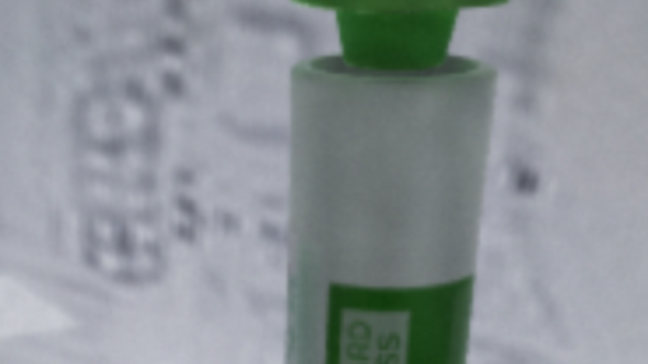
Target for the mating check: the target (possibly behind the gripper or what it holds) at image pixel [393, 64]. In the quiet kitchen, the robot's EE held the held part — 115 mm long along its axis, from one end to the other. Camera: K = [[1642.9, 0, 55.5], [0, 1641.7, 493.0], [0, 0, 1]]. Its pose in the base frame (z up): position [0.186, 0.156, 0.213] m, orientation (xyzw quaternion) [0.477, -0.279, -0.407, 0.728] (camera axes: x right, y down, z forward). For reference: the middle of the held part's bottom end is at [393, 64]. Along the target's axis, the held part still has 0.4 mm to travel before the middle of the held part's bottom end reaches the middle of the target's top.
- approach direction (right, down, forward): [-0.02, -0.92, -0.39]

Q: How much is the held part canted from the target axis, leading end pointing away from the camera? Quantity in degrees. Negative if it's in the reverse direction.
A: 0

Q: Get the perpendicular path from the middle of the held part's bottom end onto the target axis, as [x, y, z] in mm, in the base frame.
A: [2.5, 2.3, 0.0]

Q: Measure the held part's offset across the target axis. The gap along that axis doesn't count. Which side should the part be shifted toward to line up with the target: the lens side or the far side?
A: the lens side

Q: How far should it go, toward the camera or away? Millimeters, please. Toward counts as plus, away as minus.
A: +3 mm

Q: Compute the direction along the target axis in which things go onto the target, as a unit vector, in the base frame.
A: [0.00, 0.00, -1.00]
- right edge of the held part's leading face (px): [498, 65]
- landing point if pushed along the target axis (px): [393, 58]
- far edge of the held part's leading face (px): [394, 49]
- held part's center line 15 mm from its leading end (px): [383, 228]
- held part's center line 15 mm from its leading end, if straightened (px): [383, 228]

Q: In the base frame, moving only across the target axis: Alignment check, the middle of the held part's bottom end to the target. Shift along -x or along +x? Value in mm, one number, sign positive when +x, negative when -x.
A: 3
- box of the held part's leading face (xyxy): [290, 49, 499, 79]
